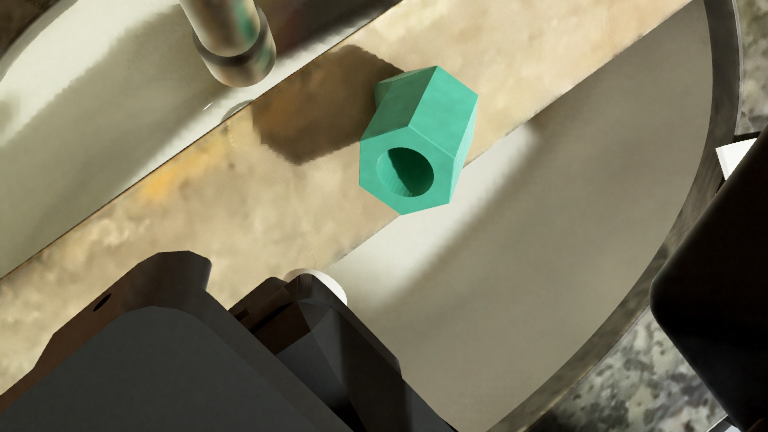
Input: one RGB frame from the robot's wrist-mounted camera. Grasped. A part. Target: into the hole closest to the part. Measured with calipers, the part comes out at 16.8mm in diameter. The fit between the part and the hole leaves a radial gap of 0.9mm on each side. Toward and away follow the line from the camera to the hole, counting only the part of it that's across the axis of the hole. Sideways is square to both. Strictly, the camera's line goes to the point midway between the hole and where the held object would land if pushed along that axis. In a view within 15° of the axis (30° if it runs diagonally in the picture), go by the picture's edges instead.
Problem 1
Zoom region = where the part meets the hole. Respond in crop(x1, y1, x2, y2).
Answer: crop(190, 0, 600, 410)
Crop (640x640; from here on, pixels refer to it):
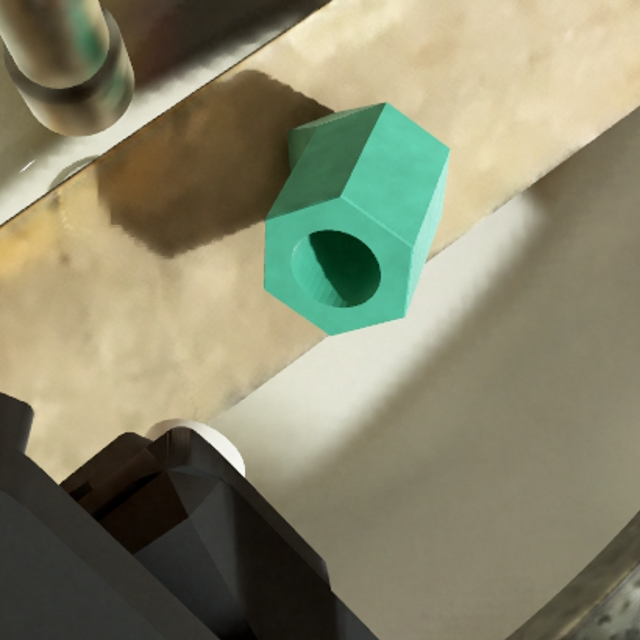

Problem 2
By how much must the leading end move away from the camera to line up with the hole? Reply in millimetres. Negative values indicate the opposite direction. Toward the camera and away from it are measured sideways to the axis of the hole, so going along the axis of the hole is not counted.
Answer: 7.0

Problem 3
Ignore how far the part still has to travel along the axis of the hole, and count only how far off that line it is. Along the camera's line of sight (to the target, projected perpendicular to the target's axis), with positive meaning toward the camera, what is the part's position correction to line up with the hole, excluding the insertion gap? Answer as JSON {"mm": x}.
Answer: {"mm": -7.0}

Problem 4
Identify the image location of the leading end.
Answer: (193, 460)

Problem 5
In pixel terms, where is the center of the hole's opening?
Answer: (335, 269)

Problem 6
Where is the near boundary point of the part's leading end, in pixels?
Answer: (208, 426)

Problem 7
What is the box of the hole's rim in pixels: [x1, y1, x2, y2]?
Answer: [291, 230, 380, 307]

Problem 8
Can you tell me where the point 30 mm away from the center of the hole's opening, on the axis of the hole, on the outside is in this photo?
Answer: (294, 359)

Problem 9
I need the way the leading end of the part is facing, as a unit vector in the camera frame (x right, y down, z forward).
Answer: [0.28, -0.60, 0.75]

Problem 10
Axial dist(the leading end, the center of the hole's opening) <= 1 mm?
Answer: no

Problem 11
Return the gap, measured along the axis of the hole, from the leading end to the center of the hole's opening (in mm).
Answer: 69.1 mm

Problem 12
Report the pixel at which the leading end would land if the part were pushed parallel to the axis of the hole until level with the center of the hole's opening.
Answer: (311, 226)
